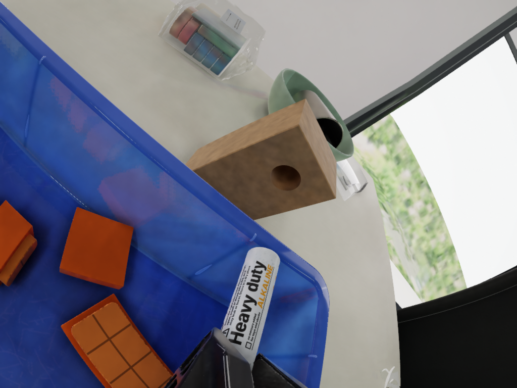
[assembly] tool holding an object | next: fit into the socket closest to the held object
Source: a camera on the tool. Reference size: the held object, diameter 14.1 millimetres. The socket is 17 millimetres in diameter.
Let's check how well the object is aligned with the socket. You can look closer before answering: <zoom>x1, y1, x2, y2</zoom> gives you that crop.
<zoom>110, 78, 420, 388</zoom>
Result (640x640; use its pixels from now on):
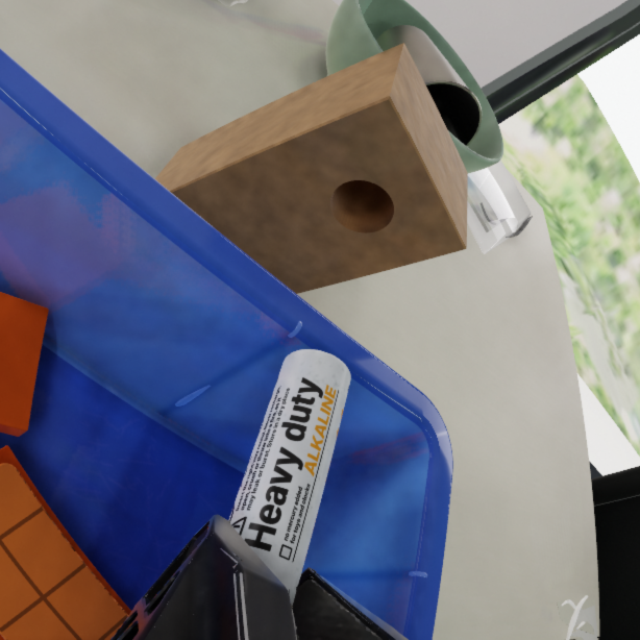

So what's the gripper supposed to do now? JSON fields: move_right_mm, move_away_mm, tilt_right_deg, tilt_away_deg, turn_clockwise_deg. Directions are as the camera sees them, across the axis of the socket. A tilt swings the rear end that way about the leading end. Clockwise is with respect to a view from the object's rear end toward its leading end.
{"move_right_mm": -0.4, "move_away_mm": -4.7, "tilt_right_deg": 0, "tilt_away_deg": 0, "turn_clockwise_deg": 0}
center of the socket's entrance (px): (361, 207)
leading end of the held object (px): (317, 369)
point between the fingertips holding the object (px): (254, 551)
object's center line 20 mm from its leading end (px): (292, 454)
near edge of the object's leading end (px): (323, 349)
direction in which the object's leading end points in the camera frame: [0.24, -0.63, 0.74]
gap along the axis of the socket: 49 mm
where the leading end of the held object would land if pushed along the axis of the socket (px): (359, 221)
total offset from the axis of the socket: 5 mm
